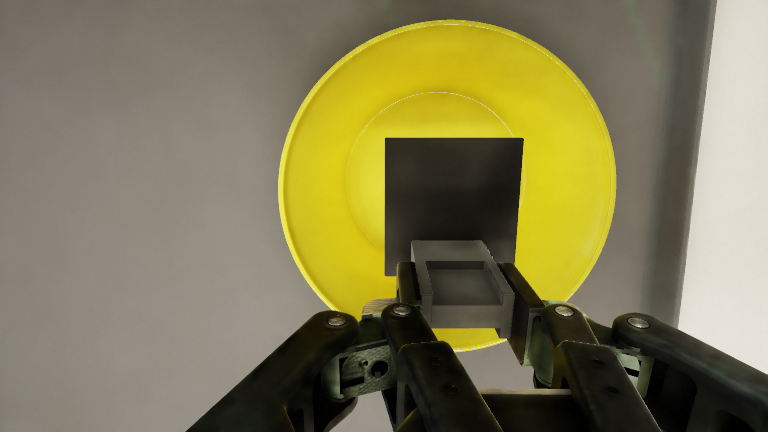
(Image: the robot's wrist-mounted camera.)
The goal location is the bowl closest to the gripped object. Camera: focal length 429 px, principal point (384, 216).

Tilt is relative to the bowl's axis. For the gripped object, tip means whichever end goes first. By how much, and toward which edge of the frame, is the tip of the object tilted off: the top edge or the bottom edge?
5° toward the top edge
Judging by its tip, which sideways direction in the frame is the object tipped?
Left
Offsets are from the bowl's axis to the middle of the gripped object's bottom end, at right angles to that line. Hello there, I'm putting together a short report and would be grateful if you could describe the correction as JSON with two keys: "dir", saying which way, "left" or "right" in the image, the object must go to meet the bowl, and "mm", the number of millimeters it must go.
{"dir": "right", "mm": 1.1}
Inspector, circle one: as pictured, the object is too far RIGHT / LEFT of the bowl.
Left
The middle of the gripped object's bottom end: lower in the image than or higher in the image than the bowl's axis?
Higher
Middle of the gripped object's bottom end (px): (450, 206)
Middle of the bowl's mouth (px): (444, 201)
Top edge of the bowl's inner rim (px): (449, 25)
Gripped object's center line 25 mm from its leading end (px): (459, 225)
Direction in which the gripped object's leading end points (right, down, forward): [-0.01, -0.31, 0.95]
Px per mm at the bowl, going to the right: 1.9
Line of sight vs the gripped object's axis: 19 degrees
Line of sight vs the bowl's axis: 12 degrees
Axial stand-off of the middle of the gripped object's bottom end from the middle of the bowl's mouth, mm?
Can't tell exactly from nearly end-on: probably 17 to 41 mm. A look from the side would help.
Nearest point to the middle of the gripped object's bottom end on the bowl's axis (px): (452, 216)
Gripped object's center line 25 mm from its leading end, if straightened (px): (457, 219)
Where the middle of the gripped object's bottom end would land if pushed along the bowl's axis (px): (442, 192)
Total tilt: 6 degrees
